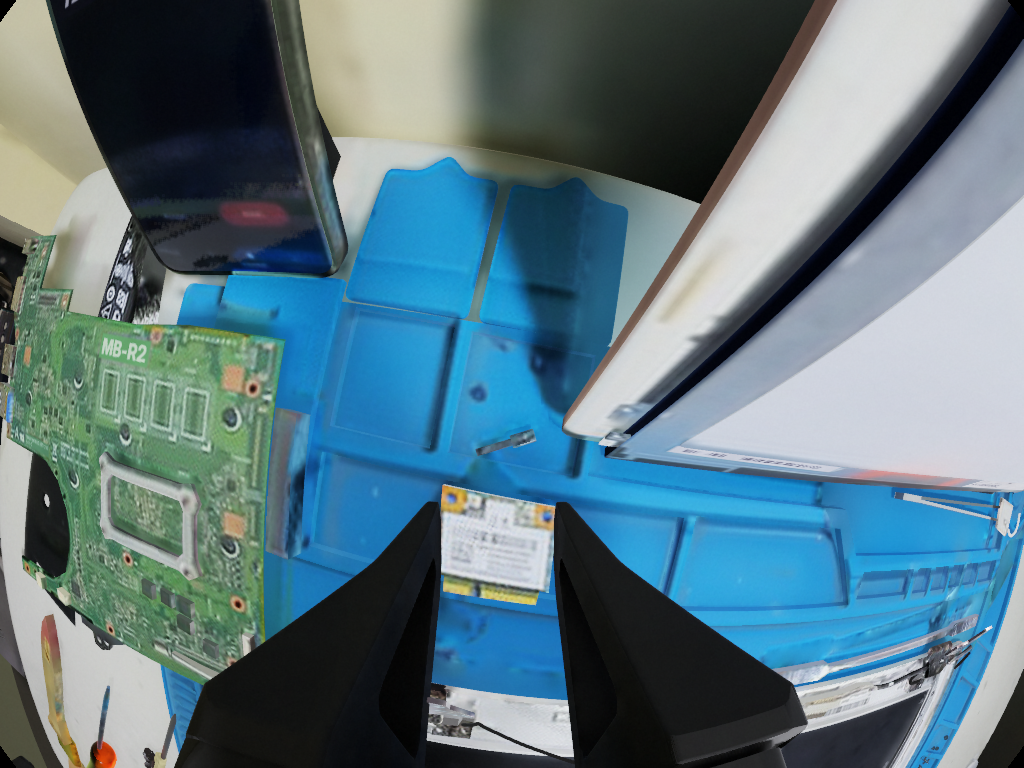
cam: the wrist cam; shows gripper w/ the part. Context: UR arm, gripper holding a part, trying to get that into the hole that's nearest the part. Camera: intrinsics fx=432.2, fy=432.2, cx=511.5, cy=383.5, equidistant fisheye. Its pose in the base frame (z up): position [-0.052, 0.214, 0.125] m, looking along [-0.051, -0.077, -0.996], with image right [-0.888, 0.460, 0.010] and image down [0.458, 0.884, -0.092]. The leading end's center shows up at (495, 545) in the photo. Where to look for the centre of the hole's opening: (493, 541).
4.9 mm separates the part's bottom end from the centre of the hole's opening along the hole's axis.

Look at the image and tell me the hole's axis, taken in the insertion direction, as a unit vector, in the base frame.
[0.00, 0.00, -1.00]
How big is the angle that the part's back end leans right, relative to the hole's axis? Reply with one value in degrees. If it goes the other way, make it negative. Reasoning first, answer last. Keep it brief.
Leading end at (495, 545)
10 mm back along its center line: (494, 553)
If it were straight, that would be at (493, 556)
The difference has a component of 0.2 px right
At about 4.03 px/mm, that's 0.2 / 4.03 = 0.0 mm
Its back end leans asin(0.0 / 10) = 0° that way
=> 0
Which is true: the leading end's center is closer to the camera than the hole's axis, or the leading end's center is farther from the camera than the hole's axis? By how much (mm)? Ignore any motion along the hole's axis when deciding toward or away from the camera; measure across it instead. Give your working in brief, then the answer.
Leading end at (495, 545), hole at (493, 541)
Gap along the axis ≈ 4.9 mm
Pushed straight in, it lands at (495, 540)
Its miss has a component of 1.1 px closer to the camera
Scale that way ≈ 3.34 px/mm
Offset = 1.1 / 3.34 = 0.3 mm
=> closer, 0.3 mm
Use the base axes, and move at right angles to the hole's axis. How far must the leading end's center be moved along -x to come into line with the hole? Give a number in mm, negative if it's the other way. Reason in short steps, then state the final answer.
Move right ≈ -0.5 mm, along [-0.83, 0.55, 0.00]
Move farther from the camera ≈ 0.3 mm, along [0.55, 0.83, 0.00]
x: -0.5 × -0.83 + 0.3 × 0.55 = 0.6 mm
=> -0.6
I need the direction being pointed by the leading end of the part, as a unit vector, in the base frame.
[0.04, 0.06, -1.00]
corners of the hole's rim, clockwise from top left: (321, 450), (684, 517), (661, 610), (309, 546)
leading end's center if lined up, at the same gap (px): (493, 546)
